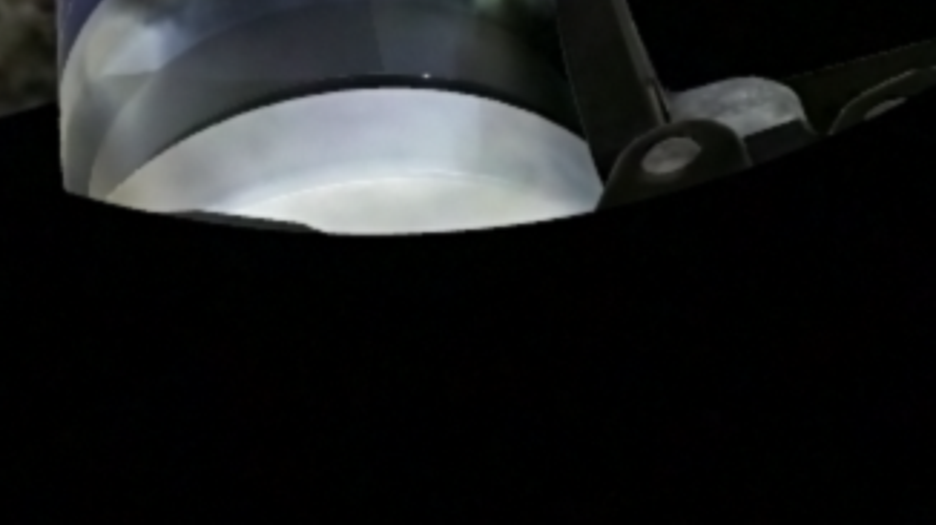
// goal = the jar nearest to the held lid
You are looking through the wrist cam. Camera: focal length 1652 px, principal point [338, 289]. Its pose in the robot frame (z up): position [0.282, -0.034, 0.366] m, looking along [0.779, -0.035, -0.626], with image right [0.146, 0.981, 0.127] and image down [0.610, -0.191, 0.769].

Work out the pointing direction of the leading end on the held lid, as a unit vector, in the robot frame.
[0.06, 0.01, -1.00]
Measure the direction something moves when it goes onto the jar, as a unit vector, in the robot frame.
[0.00, 0.00, -1.00]
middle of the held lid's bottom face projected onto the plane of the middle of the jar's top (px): [352, 270]
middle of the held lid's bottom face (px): [359, 313]
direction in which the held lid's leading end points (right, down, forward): [-0.11, -0.73, 0.67]
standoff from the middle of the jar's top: 6.3 mm
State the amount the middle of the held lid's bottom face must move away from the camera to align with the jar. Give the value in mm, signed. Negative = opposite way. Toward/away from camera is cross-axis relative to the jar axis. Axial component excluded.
-0.6
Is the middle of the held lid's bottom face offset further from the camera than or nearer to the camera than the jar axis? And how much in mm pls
further, 0.6 mm
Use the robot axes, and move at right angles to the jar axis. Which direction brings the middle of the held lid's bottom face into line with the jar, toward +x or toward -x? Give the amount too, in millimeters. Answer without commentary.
-x, 0.6 mm
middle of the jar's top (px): [354, 266]
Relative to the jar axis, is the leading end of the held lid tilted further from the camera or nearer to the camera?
further
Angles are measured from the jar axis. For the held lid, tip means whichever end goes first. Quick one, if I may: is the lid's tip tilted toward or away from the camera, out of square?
Away
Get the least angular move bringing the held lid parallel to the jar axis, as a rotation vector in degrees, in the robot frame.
[-1, 3, 0]
